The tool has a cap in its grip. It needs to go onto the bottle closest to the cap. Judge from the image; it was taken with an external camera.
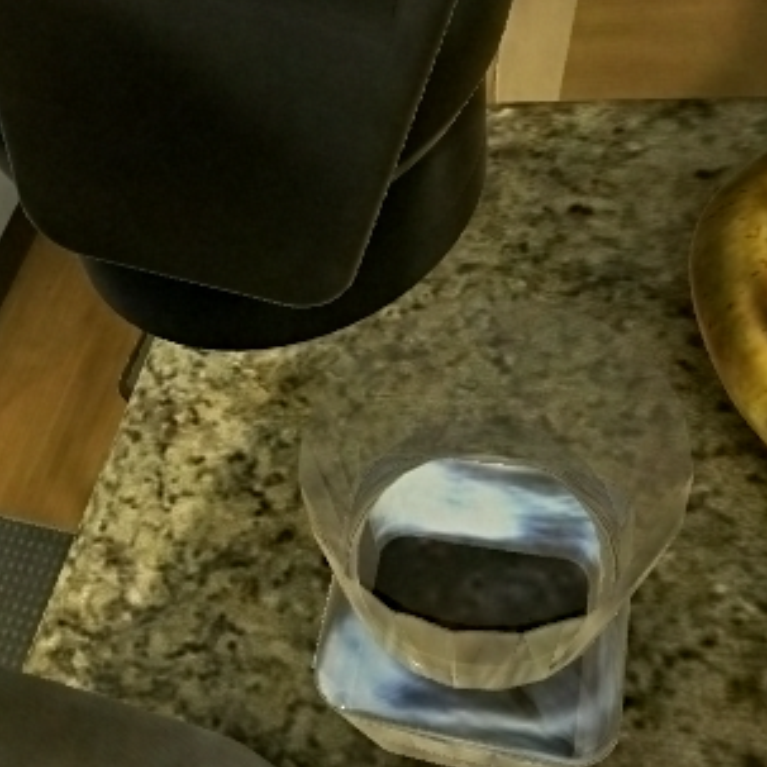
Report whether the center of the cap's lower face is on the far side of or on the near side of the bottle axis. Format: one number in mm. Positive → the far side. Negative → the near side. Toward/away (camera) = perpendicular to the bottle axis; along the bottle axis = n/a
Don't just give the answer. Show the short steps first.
Bottom at (270, 178), bottle at (480, 444)
Gap along the axis ≈ 18.7 mm
Pushed straight on, it lands at (302, 287)
Its miss has a component of 187.6 px to the far side
Scale that way ≈ 6.5 px/mm
Offset = 187.6 / 6.5 = 28.9 mm
So: +28.9

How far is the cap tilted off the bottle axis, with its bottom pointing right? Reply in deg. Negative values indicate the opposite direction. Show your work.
Bottom at (270, 178)
10 mm back along its center line: (249, 99)
If it were straight, that would be at (246, 99)
The difference has a component of 2.3 px right
At about 9.8 px/mm, that's 2.3 / 9.8 = 0.2 mm
Its tail end leans asin(0.2 / 10) = 1° that way, so its bottom points left
So: -1

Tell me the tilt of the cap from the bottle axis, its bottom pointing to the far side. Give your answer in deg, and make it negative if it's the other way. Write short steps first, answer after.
If it were straight, the cap would be seen about 50° from end-on
It's seen about 50° from end-on
Its tail end leans 50 - 50 = 0°
So: 0

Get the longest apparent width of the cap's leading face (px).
423 px

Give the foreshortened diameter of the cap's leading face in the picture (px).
296 px

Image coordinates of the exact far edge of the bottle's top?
(448, 298)

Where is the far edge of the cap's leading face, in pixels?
(257, 46)

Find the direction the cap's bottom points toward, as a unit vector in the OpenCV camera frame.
[0.23, 0.38, 0.90]

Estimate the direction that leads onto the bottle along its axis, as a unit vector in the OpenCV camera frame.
[0.25, 0.39, 0.89]
